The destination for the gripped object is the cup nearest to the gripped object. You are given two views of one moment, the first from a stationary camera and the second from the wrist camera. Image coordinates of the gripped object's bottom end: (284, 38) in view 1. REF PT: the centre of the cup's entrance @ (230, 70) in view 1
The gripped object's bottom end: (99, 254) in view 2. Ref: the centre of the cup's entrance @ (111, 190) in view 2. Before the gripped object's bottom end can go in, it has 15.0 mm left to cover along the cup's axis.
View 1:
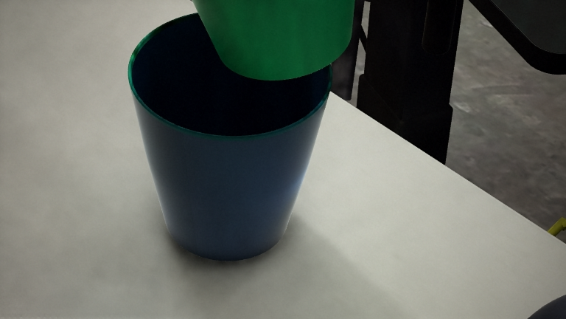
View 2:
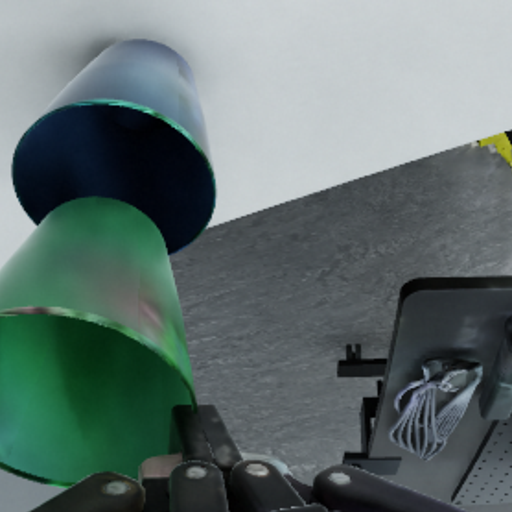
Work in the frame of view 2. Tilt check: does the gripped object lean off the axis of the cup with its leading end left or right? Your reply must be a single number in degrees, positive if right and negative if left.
-1.2
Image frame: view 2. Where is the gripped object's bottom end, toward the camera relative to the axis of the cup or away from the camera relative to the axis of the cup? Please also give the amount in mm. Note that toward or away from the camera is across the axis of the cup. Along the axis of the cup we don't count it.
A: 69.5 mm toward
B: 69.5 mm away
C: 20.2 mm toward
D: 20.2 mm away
D
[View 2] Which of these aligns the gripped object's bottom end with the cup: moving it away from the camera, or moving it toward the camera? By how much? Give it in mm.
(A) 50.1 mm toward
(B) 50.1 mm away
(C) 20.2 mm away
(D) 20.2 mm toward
D
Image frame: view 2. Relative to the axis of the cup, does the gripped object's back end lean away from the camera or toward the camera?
Toward
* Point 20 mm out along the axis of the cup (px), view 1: (231, 28)
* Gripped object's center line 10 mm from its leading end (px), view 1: (280, 17)
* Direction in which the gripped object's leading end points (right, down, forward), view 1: [0.15, 0.75, 0.64]
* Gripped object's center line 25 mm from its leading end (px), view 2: (90, 295)
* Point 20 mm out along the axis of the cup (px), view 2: (101, 226)
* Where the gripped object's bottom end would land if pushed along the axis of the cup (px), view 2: (106, 228)
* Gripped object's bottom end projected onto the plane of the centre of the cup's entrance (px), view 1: (282, 69)
